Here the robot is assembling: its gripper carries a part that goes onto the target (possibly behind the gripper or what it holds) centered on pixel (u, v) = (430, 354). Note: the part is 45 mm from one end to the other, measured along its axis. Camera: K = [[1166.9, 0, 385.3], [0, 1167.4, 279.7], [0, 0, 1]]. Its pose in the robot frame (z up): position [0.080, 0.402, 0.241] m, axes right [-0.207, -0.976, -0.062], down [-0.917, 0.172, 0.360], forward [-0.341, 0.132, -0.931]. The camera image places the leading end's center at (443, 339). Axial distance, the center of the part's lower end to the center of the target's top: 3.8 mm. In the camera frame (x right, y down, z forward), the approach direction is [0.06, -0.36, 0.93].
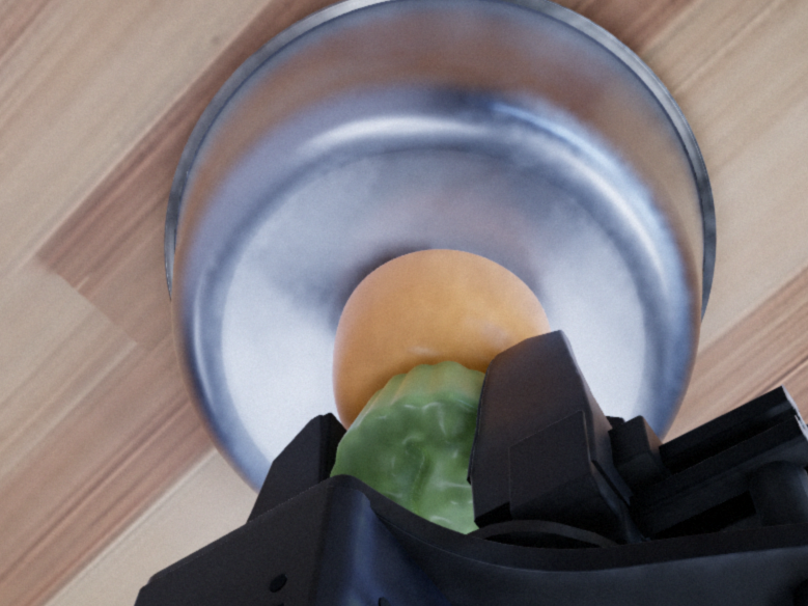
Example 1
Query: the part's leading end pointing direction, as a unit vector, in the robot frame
[0.13, -0.02, -0.99]
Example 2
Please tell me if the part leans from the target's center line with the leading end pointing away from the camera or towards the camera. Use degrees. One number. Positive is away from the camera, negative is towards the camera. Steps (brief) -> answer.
If it were straight, the part would be seen about 24° from end-on
It's seen about 32° from end-on
Its tail end leans 32 - 24 = 8° away from the camera, so its leading end points towards the camera
=> -8
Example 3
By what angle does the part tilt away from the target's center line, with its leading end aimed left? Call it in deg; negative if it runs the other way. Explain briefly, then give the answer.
Leading end at (443, 339)
30 mm back along its center line: (442, 442)
If it were straight, that would be at (440, 420)
The difference has a component of 3.2 px right
At about 6.54 px/mm, that's 3.2 / 6.54 = 0.5 mm
Its tail end leans asin(0.5 / 30) = 1° that way, so its leading end points left
=> 1
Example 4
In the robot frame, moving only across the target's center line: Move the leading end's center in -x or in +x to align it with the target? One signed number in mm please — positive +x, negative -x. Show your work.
Move right ≈ -2.2 mm, along [-0.24, -0.97, 0.00]
Move away from the camera ≈ 4.7 mm, along [-0.97, 0.24, 0.00]
x: -2.2 × -0.24 + 4.7 × -0.97 = -4.0 mm
=> -4.0
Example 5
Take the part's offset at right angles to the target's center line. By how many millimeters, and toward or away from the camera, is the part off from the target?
4.7 mm toward the camera.
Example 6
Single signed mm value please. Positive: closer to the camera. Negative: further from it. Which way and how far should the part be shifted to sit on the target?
-4.7
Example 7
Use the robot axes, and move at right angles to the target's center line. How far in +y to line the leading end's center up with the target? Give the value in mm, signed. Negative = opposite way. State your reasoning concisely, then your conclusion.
Move right ≈ -2.2 mm, along [-0.24, -0.97, 0.00]
Move away from the camera ≈ 4.7 mm, along [-0.97, 0.24, 0.00]
y: -2.2 × -0.97 + 4.7 × 0.24 = 3.3 mm
=> 3.3
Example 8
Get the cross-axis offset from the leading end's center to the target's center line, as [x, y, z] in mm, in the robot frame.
[-4.0, 3.3, 0.0]
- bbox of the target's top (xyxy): [195, 121, 671, 556]
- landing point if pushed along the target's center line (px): (444, 331)
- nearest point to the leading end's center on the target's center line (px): (430, 363)
